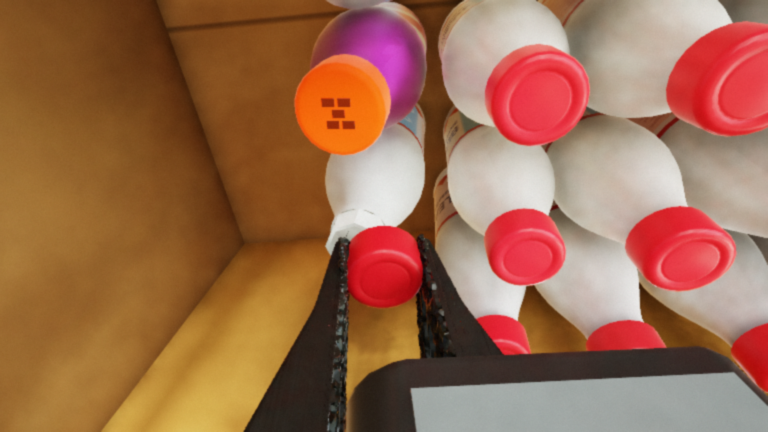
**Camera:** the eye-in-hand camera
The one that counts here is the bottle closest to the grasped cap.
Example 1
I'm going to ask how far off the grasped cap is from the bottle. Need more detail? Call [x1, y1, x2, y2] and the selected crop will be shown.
[290, 170, 480, 360]
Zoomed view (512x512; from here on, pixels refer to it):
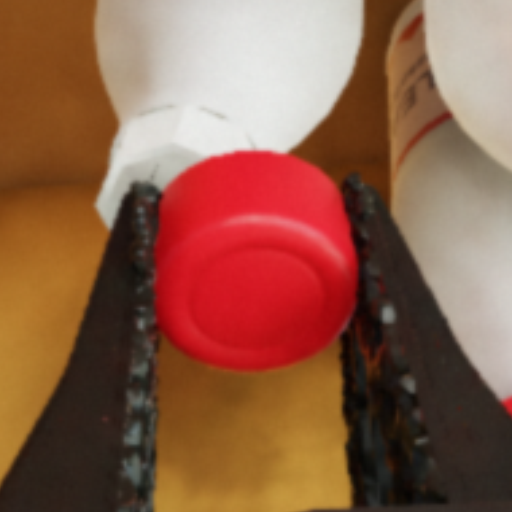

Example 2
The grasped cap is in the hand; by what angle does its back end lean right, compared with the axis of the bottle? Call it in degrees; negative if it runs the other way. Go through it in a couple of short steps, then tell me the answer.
Leading end at (249, 233)
10 mm back along its center line: (253, 280)
If it were straight, that would be at (241, 279)
The difference has a component of 12.4 px right
At about 7.35 px/mm, that's 12.4 / 7.35 = 1.7 mm
Its back end leans asin(1.7 / 10) = 10° that way, so its leading end points left
Answer: 10

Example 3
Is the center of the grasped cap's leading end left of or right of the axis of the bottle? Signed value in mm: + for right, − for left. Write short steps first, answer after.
Leading end at (249, 233), bottle at (175, 211)
Gap along the axis ≈ 3.1 mm
Pushed straight on, it lands at (251, 220)
Its miss has a component of 76.1 px right
Scale that way ≈ 6.78 px/mm
Offset = 76.1 / 6.78 = 11.2 mm
Answer: 11.2
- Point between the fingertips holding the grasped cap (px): (248, 201)
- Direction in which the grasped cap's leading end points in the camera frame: [-0.07, -0.54, 0.84]
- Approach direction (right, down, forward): [0.10, -0.52, 0.85]
